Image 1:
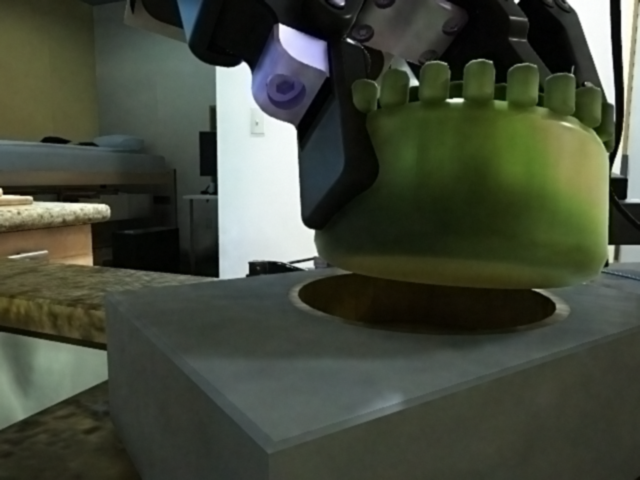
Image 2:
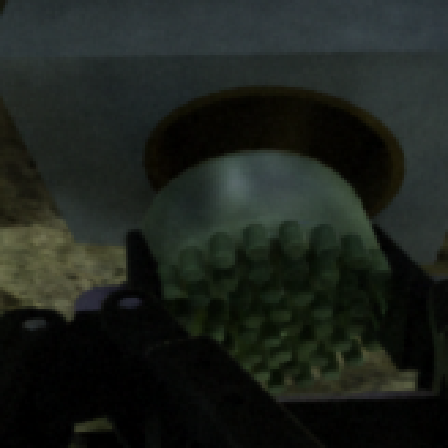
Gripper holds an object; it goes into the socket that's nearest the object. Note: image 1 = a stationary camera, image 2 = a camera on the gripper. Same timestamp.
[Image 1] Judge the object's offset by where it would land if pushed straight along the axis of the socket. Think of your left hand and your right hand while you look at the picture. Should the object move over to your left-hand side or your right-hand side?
It should move over to the left-hand side.
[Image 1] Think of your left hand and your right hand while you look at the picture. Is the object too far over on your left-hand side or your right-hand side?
It's too far over on the right-hand side.
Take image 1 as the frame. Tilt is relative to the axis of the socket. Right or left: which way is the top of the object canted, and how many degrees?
Right, 2 degrees
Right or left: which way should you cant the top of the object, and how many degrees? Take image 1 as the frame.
Left, 2 degrees
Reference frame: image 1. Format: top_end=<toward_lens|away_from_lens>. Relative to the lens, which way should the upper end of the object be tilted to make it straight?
top_end=toward_lens
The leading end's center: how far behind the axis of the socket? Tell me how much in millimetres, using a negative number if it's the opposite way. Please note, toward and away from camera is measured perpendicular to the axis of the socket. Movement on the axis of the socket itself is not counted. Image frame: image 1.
-13.8
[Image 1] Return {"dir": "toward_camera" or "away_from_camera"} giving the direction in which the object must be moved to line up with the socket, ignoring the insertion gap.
{"dir": "away_from_camera"}
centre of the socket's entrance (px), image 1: [420, 293]
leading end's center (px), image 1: [448, 275]
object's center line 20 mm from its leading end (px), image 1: [454, 188]
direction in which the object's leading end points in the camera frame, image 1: [-0.10, 0.98, -0.15]
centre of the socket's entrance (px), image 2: [268, 175]
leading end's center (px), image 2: [246, 226]
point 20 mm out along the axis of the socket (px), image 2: [264, 239]
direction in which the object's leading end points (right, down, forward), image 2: [-0.03, -0.67, 0.74]
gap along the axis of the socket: 7.6 mm
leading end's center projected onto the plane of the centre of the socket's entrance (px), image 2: [248, 203]
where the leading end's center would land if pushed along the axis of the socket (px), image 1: [447, 308]
